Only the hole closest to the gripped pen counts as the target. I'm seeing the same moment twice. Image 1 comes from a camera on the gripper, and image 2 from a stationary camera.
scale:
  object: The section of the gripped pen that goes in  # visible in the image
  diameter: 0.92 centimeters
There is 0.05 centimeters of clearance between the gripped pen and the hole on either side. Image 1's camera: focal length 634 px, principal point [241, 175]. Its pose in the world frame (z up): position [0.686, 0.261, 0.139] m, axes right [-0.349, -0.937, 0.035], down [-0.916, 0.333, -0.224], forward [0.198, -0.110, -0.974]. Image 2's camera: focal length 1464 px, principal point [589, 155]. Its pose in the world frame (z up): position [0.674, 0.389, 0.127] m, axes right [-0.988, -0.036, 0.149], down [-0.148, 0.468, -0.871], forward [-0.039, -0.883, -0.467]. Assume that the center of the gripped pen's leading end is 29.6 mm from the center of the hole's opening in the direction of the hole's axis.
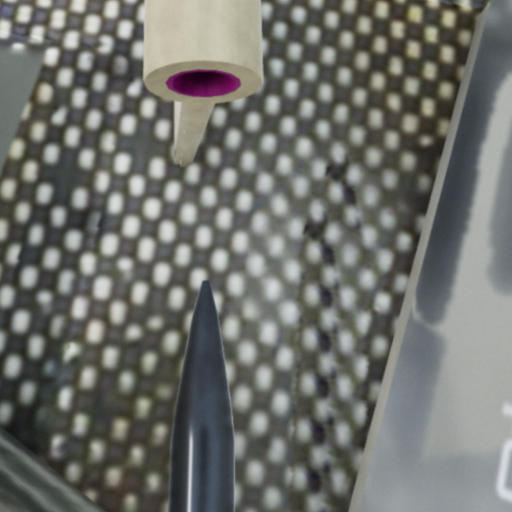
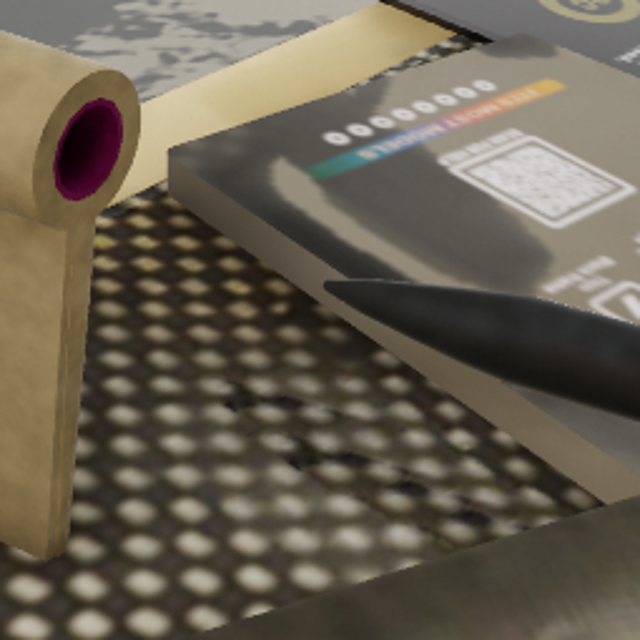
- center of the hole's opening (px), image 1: [203, 84]
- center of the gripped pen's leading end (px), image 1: [205, 281]
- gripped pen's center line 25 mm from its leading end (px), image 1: [202, 458]
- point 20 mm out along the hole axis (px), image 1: [204, 212]
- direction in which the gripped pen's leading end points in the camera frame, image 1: [0.00, -0.95, 0.32]
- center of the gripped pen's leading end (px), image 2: [326, 285]
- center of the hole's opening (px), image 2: [89, 149]
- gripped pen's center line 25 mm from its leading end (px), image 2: [544, 346]
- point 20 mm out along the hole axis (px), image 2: [249, 206]
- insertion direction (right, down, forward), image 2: [-0.92, -0.29, 0.25]
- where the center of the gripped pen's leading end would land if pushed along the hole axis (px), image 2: [89, 199]
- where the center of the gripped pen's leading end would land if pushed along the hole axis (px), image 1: [204, 98]
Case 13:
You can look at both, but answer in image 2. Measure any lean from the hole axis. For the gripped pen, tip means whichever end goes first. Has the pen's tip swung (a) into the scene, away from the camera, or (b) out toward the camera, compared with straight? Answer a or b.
a
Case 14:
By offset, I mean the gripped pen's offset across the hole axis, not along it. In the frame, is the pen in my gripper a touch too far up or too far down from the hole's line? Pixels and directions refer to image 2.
down
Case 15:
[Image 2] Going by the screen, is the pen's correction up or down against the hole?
The correction is up on the screen.
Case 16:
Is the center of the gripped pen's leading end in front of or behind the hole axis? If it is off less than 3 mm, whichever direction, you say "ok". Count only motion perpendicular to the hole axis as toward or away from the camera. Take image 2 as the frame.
behind
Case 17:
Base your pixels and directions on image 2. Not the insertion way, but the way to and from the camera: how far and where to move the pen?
3.7 mm closer to the camera
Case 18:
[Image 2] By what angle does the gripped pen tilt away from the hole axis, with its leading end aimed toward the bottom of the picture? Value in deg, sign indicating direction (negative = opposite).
3.8
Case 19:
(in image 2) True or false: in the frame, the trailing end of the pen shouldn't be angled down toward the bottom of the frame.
False
